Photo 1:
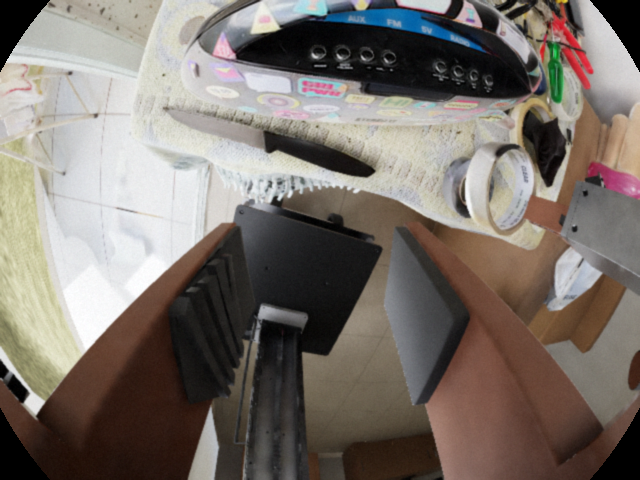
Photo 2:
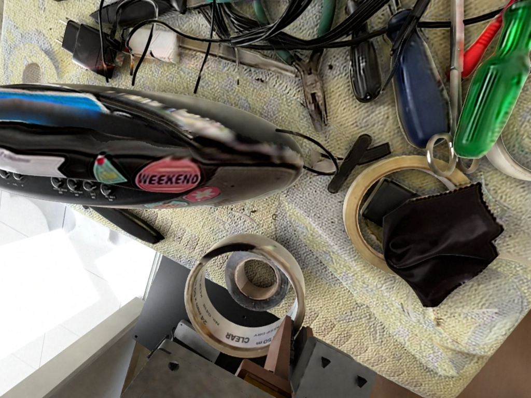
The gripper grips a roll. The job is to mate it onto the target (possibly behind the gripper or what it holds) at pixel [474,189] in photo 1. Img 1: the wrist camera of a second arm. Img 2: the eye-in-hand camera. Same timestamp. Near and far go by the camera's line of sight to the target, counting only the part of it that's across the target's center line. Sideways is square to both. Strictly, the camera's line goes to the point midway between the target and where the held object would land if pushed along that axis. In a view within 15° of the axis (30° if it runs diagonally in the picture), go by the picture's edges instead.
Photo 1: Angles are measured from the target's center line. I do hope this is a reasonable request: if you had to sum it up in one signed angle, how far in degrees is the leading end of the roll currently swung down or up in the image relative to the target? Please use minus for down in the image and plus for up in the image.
-4°

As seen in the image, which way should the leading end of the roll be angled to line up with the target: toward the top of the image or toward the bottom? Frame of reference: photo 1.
top

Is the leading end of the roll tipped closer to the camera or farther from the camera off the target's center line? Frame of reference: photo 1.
Closer

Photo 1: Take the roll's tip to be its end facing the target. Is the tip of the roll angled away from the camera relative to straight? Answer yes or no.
no
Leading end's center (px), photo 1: (494, 184)
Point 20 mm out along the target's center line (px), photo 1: (484, 193)
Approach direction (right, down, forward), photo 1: [-0.08, -0.39, 0.92]
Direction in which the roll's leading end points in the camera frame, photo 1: [-0.20, -0.34, 0.92]
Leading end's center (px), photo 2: (250, 284)
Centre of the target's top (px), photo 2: (255, 279)
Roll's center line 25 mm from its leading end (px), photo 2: (244, 299)
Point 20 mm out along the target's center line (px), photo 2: (249, 289)
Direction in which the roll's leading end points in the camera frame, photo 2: [0.12, -0.14, 0.98]
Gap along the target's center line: 30.9 mm
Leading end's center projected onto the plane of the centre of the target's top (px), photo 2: (259, 268)
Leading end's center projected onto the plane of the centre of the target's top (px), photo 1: (477, 179)
